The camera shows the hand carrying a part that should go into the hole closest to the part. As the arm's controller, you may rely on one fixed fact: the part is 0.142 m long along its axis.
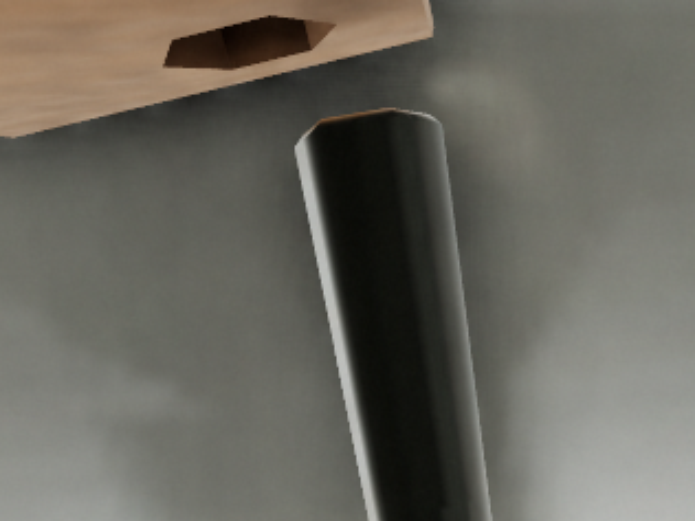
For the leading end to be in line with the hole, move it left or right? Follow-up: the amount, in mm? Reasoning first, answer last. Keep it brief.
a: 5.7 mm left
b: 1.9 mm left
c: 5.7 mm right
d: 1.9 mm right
Leading end at (365, 124), hole at (248, 45)
Gap along the axis ≈ 5.7 mm
Pushed straight in, it lands at (339, 8)
Its miss has a component of 97.1 px right
Scale that way ≈ 17.15 px/mm
Offset = 97.1 / 17.15 = 5.7 mm
Final answer: a
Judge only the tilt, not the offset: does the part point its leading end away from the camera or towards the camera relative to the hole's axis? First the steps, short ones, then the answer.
If it were straight, the part would be seen about 84° from end-on
It's seen about 80° from end-on
Its tail end leans 84 - 80 = 4° towards the camera, so its leading end points away from the camera
Final answer: Away
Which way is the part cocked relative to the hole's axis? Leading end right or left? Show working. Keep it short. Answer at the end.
Leading end at (365, 124)
20 mm back along its center line: (418, 447)
If it were straight, that would be at (436, 437)
The difference has a component of 20.8 px left
At about 13.9 px/mm, that's 20.8 / 13.9 = 1.5 mm
Its tail end leans asin(1.5 / 20) = 4° that way, so its leading end points right
Final answer: Right
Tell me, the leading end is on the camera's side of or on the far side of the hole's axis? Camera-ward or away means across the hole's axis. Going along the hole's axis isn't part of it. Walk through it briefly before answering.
Leading end at (365, 124), hole at (248, 45)
Gap along the axis ≈ 5.7 mm
Pushed straight in, it lands at (339, 8)
Its miss has a component of 19.4 px towards the camera
Scale that way ≈ 4.6 px/mm
Offset = 19.4 / 4.6 = 4.2 mm
Final answer: Camera's side
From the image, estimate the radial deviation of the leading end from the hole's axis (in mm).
7.1 mm
